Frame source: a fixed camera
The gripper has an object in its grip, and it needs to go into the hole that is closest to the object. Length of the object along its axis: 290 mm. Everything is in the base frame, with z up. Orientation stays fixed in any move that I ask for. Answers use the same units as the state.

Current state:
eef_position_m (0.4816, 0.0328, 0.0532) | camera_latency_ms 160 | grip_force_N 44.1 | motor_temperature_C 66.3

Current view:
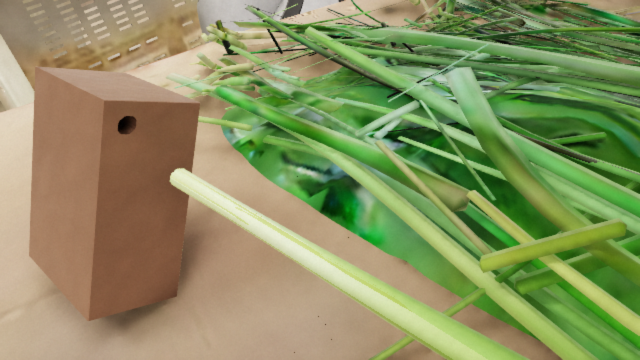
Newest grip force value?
44.1 N
